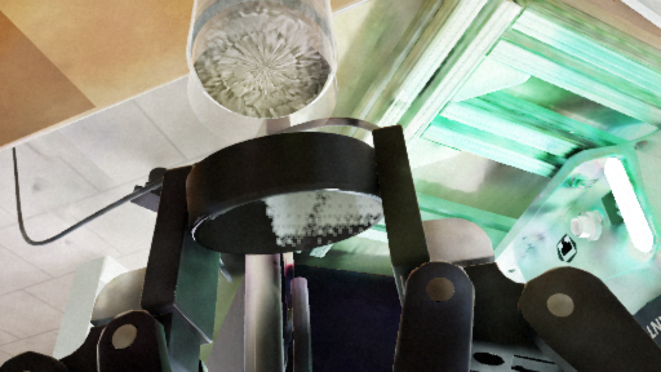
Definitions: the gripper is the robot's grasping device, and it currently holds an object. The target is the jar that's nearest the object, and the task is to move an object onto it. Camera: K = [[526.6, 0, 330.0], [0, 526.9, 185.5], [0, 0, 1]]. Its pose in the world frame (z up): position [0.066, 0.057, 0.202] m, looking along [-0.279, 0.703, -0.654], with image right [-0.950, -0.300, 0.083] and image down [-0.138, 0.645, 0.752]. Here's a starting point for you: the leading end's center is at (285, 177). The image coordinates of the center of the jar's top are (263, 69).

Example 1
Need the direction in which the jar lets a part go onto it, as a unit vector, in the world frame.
[0.00, 0.00, -1.00]
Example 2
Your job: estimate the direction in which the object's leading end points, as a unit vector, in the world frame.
[0.18, -0.29, -0.94]
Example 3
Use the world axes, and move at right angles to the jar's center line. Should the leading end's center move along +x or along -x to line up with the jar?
+x
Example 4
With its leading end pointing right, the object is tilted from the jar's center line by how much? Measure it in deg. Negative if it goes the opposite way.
-6
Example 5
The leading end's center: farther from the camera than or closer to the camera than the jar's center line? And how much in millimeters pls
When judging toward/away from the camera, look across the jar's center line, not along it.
0.1 mm farther
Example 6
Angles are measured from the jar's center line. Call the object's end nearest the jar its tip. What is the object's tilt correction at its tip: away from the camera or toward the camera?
The tip needs 19° away from the camera.
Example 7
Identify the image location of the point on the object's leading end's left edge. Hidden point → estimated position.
(187, 188)
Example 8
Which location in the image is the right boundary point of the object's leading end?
(378, 166)
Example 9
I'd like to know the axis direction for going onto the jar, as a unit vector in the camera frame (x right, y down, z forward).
[-0.08, -0.75, 0.65]
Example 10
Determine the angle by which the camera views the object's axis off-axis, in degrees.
67
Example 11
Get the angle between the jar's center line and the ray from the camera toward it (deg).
36
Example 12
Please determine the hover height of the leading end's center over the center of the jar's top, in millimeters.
41.7
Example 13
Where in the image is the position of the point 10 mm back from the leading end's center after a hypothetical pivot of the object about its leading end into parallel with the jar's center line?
(286, 210)
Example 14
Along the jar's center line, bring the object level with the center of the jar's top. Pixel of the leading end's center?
(281, 69)
